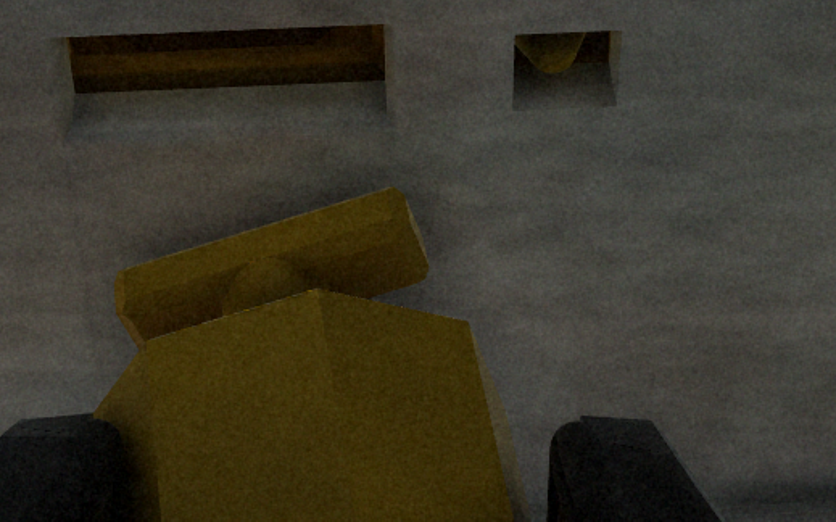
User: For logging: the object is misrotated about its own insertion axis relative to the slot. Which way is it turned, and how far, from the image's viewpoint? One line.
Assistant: counterclockwise 14 degrees
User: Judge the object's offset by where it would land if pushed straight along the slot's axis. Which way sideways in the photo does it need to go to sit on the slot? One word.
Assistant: left
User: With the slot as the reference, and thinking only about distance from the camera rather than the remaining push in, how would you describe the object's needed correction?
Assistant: Closer to the camera
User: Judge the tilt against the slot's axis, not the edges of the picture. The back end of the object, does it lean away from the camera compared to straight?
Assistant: Yes
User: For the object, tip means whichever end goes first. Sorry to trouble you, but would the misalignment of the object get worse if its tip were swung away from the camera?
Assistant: No
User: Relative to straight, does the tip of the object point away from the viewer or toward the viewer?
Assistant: toward
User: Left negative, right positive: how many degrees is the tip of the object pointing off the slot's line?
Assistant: -7°
